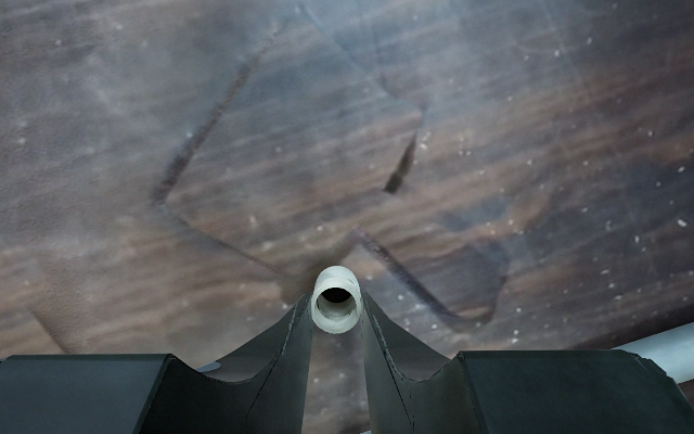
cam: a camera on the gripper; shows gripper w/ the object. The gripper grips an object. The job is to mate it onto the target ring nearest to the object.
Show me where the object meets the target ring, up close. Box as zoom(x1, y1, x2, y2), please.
zoom(270, 250, 380, 360)
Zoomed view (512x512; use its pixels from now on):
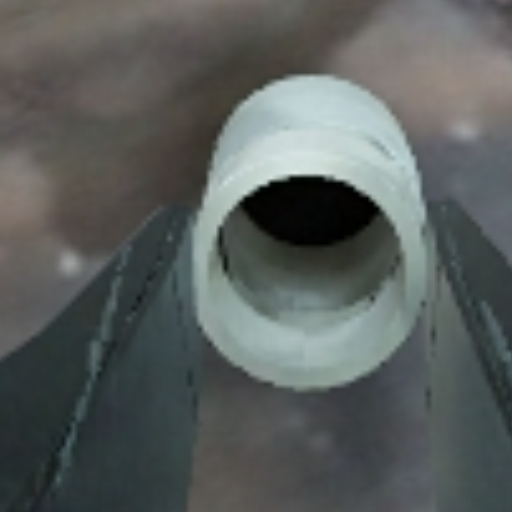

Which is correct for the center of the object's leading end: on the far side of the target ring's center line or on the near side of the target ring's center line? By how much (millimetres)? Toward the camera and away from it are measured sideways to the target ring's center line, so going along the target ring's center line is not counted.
0.3 mm to the far side

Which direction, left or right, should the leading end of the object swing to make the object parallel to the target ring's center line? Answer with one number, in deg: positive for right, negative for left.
-1
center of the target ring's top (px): (312, 227)
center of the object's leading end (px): (310, 238)
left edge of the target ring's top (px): (199, 224)
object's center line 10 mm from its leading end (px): (307, 270)
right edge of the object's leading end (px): (424, 242)
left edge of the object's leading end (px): (196, 234)
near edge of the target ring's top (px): (316, 119)
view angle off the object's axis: 16°
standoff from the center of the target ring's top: 2.0 mm
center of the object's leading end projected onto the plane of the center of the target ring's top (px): (310, 230)
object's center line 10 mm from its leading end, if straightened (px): (308, 279)
